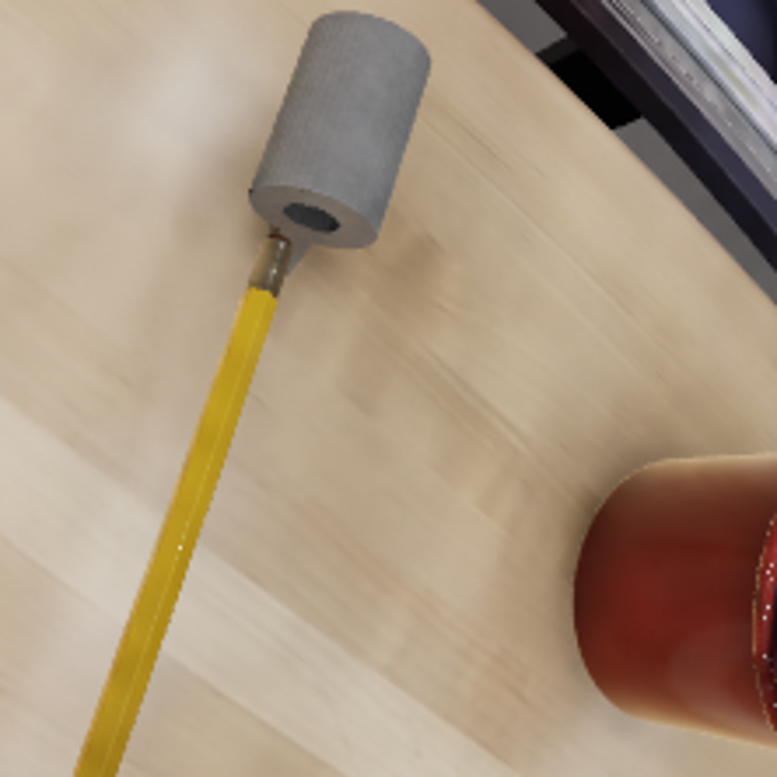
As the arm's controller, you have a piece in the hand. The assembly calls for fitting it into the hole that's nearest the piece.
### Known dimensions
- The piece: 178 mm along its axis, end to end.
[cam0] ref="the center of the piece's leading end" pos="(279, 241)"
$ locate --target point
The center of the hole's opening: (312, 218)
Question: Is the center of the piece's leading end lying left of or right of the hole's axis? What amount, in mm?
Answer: 5.0 mm left
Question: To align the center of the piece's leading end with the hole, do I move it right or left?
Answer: Right
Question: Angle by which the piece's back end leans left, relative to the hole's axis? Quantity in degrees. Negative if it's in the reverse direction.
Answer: -1
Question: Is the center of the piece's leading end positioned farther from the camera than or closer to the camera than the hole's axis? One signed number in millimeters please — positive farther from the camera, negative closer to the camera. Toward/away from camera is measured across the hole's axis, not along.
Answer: +1.3
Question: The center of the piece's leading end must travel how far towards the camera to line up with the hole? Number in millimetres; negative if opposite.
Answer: +1.3
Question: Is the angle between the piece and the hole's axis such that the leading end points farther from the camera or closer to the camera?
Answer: Farther
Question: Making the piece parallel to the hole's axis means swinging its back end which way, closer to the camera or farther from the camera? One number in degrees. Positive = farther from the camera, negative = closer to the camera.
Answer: +13
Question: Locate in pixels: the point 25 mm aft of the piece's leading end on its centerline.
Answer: (246, 338)
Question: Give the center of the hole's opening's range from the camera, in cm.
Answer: 24.6 cm
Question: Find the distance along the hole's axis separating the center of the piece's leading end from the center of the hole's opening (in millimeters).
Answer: 7.0
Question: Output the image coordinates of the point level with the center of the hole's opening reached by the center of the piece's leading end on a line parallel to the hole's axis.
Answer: (289, 212)
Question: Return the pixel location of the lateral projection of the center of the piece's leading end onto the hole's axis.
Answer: (302, 247)
